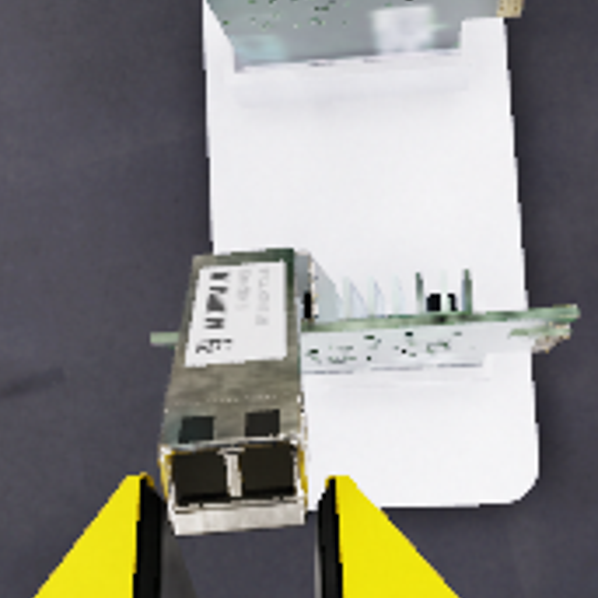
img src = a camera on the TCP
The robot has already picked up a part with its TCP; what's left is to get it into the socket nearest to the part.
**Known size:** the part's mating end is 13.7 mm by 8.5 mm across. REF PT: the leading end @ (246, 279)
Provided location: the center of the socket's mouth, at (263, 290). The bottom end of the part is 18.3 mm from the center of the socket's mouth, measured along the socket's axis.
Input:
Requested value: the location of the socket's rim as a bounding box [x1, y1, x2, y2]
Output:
[215, 254, 312, 326]
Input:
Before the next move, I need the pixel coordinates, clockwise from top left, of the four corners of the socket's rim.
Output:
(215, 261), (308, 254), (312, 320), (219, 326)
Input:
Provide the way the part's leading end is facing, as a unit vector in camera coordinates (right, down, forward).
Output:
[0.03, -0.29, 0.96]
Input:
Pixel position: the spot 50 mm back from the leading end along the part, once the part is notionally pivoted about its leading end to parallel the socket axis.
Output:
(173, 226)
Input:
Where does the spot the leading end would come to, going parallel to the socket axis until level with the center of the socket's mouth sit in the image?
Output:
(264, 292)
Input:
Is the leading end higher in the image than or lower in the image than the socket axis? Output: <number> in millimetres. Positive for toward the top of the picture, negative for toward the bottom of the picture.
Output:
0
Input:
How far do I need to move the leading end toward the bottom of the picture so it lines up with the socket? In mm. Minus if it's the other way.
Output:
0
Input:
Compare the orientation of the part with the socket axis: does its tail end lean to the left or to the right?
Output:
right
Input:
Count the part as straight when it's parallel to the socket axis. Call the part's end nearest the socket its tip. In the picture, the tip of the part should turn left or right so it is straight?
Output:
right
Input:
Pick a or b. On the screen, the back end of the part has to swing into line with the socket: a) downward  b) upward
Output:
b
